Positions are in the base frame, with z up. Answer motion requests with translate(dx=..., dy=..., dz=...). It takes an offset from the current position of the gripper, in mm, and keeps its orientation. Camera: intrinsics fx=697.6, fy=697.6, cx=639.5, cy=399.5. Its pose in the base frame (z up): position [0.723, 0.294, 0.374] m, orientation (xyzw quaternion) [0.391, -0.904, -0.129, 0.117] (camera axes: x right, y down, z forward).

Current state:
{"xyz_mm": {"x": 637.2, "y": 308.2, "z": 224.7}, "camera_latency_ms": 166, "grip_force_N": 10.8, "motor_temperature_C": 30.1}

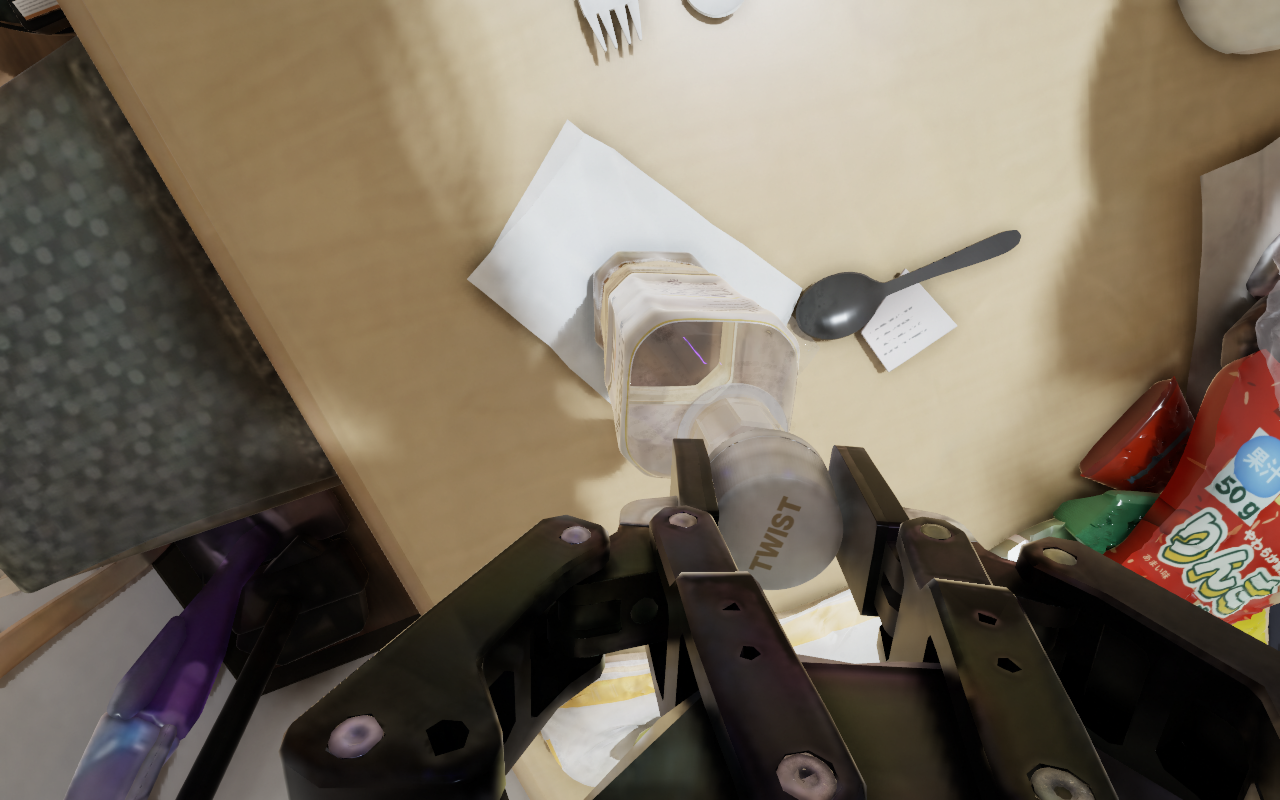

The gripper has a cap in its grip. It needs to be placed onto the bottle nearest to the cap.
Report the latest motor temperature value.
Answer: 30.1 C
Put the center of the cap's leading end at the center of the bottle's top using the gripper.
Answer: translate(dx=-0.1, dy=-0.3, dz=-12.2)
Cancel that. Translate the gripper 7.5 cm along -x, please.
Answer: translate(dx=-75.0, dy=0.0, dz=0.0)
